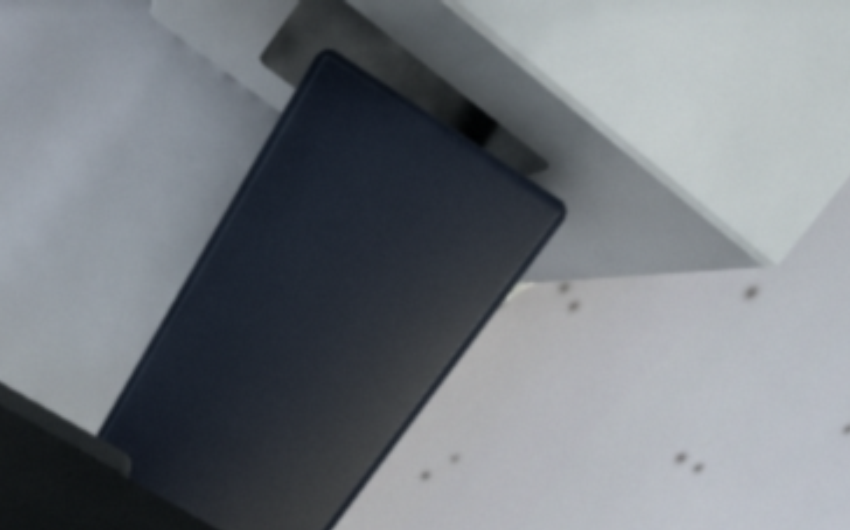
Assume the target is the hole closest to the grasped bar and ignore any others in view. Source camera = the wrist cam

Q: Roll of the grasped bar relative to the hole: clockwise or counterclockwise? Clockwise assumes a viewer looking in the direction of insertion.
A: Counterclockwise

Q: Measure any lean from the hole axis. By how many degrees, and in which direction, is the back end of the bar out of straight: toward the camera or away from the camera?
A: 6.9°, away from the camera

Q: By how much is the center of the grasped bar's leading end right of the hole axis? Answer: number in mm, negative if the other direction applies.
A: 5.9

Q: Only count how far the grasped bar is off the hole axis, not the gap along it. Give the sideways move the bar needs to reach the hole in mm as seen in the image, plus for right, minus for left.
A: -5.9 mm

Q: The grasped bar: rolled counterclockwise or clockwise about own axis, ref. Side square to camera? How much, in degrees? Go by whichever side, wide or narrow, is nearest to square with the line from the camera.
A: Clockwise, 7.0°
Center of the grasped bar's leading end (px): [422, 144]
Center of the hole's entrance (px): [391, 108]
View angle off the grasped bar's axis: 76.4°
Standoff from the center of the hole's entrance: 2.4 mm
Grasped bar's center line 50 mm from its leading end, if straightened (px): [208, 475]
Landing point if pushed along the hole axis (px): [433, 126]
